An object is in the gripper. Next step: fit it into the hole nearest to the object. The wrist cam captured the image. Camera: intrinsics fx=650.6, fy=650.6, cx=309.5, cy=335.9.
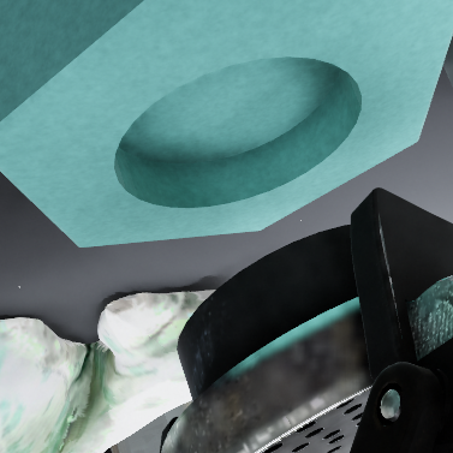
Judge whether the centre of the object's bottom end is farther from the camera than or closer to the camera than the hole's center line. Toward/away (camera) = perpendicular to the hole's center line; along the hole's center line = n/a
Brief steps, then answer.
Leading end at (295, 304), hole at (241, 144)
Gap along the axis ≈ 46.4 mm
Pushed straight in, it lands at (238, 138)
Its miss has a component of 6.3 px closer to the camera
Scale that way ≈ 1.94 px/mm
Offset = 6.3 / 1.94 = 3.2 mm
Final answer: closer
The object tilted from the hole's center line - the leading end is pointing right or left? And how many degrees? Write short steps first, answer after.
Leading end at (295, 304)
30 mm back along its center line: (353, 410)
If it were straight, that would be at (335, 421)
The difference has a component of 19.9 px right
At about 4.31 px/mm, that's 19.9 / 4.31 = 4.6 mm
Its tail end leans asin(4.6 / 30) = 9° that way, so its leading end points left
Final answer: left, 9 degrees
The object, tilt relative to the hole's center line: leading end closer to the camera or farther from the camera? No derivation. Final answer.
farther
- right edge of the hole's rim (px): (362, 103)
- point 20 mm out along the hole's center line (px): (264, 212)
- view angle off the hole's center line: 61 degrees
